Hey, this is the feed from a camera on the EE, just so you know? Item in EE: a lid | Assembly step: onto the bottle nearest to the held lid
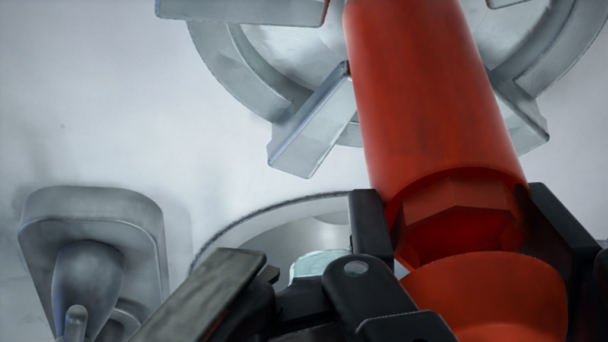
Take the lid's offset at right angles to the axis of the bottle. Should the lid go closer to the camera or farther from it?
Farther
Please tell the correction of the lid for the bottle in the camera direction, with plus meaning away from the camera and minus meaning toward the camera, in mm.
+5.2 mm
